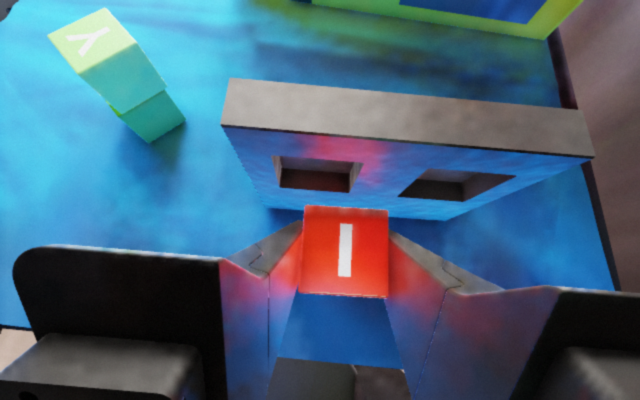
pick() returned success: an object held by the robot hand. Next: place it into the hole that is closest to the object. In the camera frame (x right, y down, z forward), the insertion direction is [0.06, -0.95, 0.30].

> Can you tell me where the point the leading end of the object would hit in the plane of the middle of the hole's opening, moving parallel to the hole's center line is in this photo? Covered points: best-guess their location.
[343, 178]
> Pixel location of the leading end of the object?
[342, 214]
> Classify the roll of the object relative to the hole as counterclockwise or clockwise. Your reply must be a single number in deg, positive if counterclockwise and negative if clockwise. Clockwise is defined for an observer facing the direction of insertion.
2
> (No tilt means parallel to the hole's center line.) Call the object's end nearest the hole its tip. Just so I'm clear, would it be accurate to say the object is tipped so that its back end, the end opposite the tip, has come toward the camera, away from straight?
No
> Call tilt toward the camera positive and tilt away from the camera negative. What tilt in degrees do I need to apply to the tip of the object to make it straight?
-4°
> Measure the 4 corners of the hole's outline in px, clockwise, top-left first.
[270, 155], [364, 162], [349, 193], [279, 187]
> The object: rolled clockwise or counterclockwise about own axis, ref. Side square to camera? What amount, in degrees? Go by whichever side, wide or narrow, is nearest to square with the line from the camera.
Clockwise, 5°
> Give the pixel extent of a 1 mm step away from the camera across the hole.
0.9
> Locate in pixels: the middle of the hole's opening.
[315, 177]
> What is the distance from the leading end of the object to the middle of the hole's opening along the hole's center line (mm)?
16 mm
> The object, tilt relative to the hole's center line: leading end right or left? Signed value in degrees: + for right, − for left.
0
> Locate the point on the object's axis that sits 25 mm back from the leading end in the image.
[339, 277]
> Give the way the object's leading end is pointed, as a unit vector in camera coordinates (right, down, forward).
[0.06, -0.97, 0.23]
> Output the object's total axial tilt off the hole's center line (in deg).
4°
